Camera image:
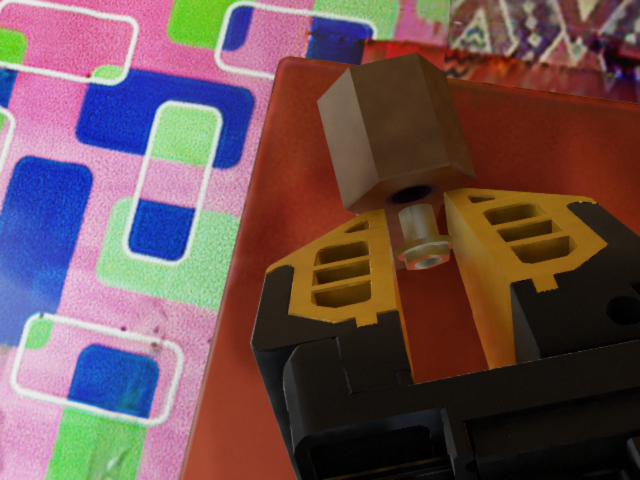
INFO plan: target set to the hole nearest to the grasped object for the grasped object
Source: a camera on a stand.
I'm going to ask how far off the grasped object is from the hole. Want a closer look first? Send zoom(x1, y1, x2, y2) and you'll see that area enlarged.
zoom(330, 150, 470, 290)
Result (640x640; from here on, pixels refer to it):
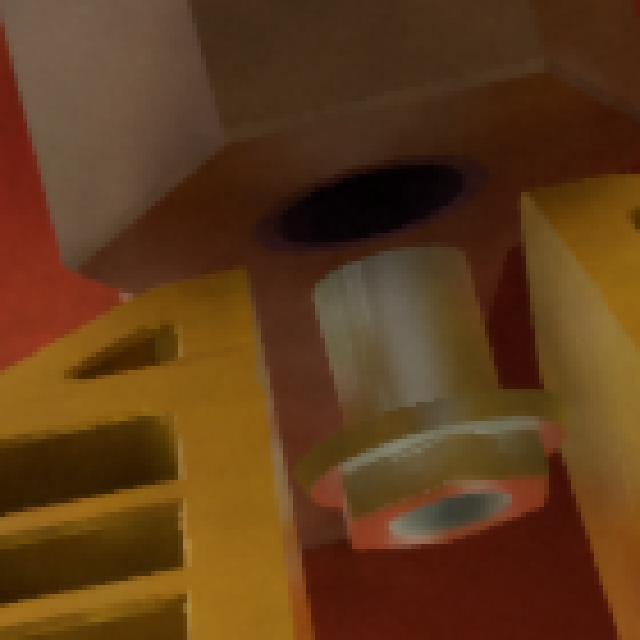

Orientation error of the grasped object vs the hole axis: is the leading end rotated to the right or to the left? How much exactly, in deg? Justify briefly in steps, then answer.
Leading end at (388, 275)
10 mm back along its center line: (436, 459)
If it were straight, that would be at (439, 458)
The difference has a component of 3.0 px to the left
At about 20.0 px/mm, that's 3.0 / 20.0 = 0.2 mm
Its back end leans asin(0.2 / 10) = 1° that way, so its leading end points to the right
Answer: 1° right

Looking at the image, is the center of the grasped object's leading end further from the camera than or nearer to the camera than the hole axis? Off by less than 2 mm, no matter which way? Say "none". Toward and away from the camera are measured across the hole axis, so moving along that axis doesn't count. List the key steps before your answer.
Leading end at (388, 275), hole at (370, 204)
Gap along the axis ≈ 3.0 mm
Pushed straight in, it lands at (373, 221)
Its miss has a component of 16.7 px further from the camera
Scale that way ≈ 6.28 px/mm
Offset = 16.7 / 6.28 = 2.7 mm
Answer: further

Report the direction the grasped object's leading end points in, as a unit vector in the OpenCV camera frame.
[-0.21, -0.93, 0.30]

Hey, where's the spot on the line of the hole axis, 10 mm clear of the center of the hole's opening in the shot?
(420, 387)

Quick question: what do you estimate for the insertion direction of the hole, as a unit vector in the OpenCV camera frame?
[-0.22, -0.93, 0.30]

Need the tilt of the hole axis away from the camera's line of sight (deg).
71

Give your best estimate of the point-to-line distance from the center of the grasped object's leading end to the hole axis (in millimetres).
2.7
